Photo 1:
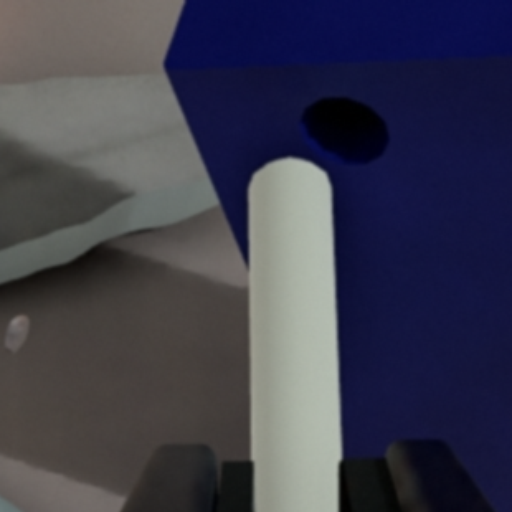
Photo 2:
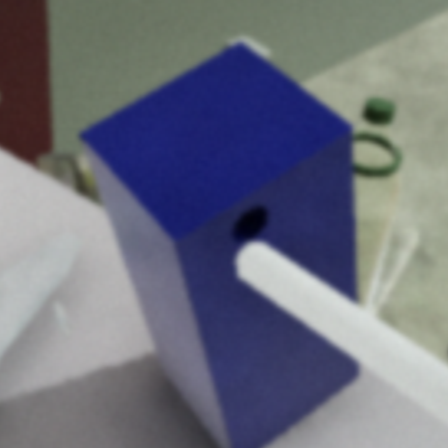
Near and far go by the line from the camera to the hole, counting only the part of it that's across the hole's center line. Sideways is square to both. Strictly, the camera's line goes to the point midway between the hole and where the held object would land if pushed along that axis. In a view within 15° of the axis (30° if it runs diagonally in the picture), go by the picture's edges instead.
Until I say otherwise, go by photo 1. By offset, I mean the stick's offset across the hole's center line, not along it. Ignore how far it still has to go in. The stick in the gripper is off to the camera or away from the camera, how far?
Away from the camera, 2.7 mm.

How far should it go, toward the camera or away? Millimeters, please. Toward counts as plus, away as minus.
+2.7 mm

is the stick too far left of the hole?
yes

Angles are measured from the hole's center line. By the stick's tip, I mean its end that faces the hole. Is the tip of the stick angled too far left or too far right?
Too far left

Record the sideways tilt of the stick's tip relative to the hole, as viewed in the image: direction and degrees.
Left, 14°
